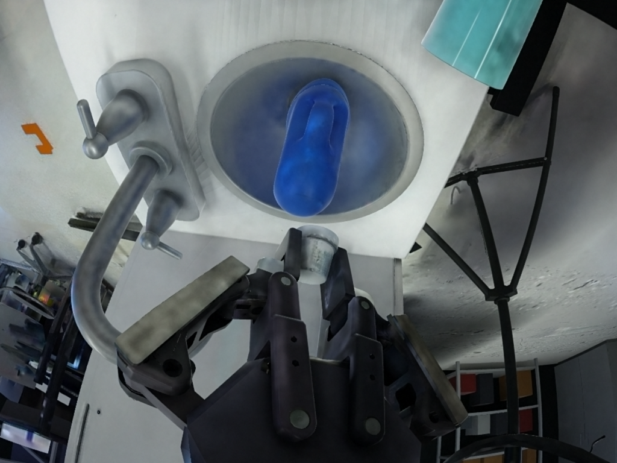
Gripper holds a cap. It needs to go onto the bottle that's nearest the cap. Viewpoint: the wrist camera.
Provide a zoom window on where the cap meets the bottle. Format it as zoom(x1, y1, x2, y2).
zoom(260, 180, 400, 320)
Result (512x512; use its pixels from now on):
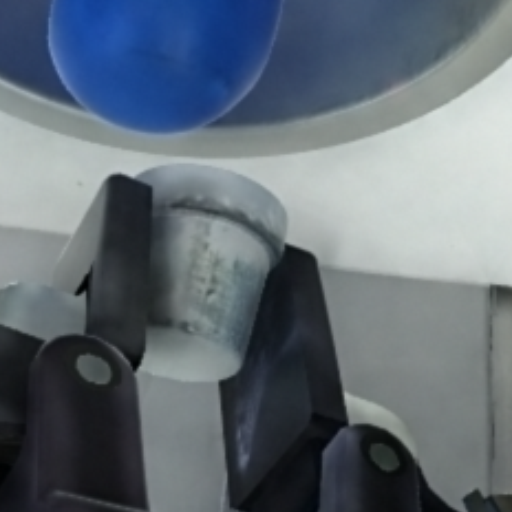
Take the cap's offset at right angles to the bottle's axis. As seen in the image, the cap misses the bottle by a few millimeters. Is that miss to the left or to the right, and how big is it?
To the right, 11.1 mm
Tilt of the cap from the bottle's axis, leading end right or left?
Right
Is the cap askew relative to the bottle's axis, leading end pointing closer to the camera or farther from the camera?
Closer
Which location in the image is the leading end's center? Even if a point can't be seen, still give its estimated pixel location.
[205, 210]
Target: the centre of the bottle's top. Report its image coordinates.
[152, 90]
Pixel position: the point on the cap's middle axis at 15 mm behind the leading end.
[187, 297]
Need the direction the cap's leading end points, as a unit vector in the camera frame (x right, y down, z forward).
[0.19, -0.83, 0.53]
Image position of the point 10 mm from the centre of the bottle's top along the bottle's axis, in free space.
[144, 138]
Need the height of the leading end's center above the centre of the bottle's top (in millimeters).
22.1
